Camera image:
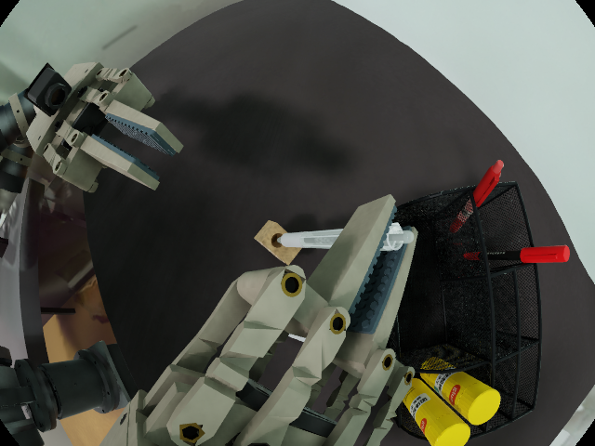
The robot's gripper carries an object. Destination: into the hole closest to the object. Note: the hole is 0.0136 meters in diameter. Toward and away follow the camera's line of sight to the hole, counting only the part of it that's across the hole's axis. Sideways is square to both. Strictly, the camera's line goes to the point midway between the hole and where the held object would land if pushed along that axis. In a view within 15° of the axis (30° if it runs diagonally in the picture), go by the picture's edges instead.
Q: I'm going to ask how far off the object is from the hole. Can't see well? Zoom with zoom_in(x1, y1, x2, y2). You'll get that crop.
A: zoom_in(250, 170, 350, 270)
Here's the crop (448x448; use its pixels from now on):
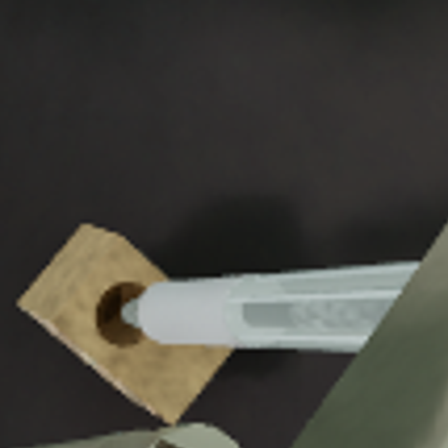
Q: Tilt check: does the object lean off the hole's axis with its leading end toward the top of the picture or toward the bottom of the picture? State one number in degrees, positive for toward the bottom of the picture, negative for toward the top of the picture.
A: +9
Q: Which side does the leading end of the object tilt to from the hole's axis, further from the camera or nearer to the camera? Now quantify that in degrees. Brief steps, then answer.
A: Leading end at [131, 312]
50 mm back along its center line: [242, 311]
If it were straight, that would be at [255, 370]
The difference has a component of 33.7 px nearer to the camera
At about 5.28 px/mm, that's 33.7 / 5.28 = 6.4 mm
Its back end leans asin(6.4 / 50) = 7° that way, so its leading end points further from the camera
Answer: further, 7°
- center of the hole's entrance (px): [126, 314]
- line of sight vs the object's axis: 21°
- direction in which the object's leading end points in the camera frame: [-0.42, 0.07, 0.90]
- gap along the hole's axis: 2.2 mm
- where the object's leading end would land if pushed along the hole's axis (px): [126, 310]
